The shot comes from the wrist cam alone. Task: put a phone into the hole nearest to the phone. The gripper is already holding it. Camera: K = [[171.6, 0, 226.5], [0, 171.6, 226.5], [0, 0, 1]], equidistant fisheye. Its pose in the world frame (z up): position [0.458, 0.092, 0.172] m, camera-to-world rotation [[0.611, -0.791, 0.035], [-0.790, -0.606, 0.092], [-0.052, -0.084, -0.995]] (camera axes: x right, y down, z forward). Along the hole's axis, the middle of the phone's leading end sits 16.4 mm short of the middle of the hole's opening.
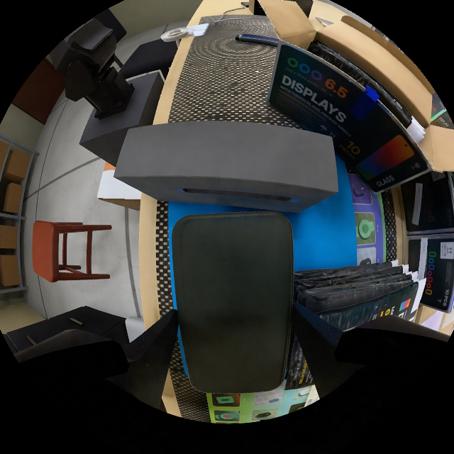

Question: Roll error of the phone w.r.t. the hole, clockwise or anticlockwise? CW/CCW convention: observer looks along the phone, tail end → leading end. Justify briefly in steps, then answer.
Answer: Across its leading end, its midline runs from (183, 215) to (278, 211)
Matched to the hole, that would run from (183, 215) to (279, 210)
So it's rolled about 2° clockwise
Final answer: clockwise

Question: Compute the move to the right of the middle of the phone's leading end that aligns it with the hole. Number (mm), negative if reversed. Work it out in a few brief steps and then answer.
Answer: Leading end at (231, 212), hole at (236, 193)
Gap along the axis ≈ 16.4 mm
Pushed straight in, it lands at (233, 189)
Its miss has a component of 3.4 px to the left
Scale that way ≈ 1.41 px/mm
Offset = 3.4 / 1.41 = 2.4 mm
Final answer: +2.4

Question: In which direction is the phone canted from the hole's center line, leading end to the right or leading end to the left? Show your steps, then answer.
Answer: Leading end at (231, 212)
50 mm back along its center line: (234, 287)
If it were straight, that would be at (223, 287)
The difference has a component of 10.7 px to the right
At about 1.49 px/mm, that's 10.7 / 1.49 = 7.2 mm
Its tail end leans asin(7.2 / 50) = 8° that way, so its leading end points to the left
Final answer: left

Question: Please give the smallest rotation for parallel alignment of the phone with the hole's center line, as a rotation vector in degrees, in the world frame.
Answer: [-1, 1, -8]

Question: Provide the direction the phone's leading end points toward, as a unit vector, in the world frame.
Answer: [0.77, 0.64, 0.02]

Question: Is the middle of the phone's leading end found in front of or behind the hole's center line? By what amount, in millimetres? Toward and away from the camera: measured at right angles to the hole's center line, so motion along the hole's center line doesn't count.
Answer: Can't tell exactly from this view: probably between 19.0 mm in front and 7.0 mm in front. I'd look again from closer, or from another side.

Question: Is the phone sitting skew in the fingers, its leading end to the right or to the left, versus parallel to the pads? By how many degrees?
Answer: 1° right

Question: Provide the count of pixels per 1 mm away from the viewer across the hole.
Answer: 0.4

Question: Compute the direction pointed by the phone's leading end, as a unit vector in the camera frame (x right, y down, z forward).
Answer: [-0.04, -1.00, 0.06]
